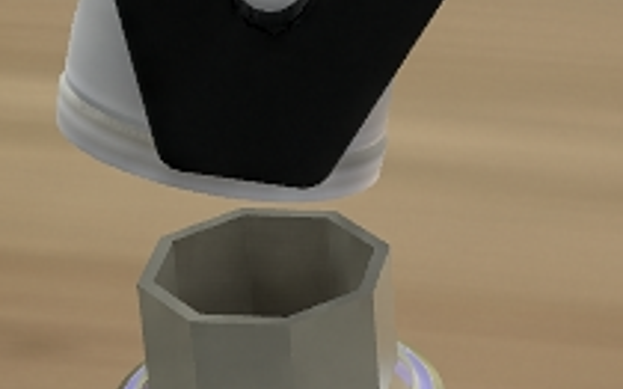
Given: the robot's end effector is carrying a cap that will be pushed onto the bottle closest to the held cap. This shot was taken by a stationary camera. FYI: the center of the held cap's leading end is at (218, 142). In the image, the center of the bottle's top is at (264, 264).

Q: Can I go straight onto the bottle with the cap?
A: No. Swing the cap's rear end 14° left and 8° toward the camera, pivoting on its lower end. Move the cap 3.2 mm right. Then push it straight on.
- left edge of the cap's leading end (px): (55, 117)
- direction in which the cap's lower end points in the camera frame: [-0.19, 0.89, 0.41]
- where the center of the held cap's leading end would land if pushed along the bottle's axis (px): (230, 269)
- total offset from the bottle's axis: 3.2 mm
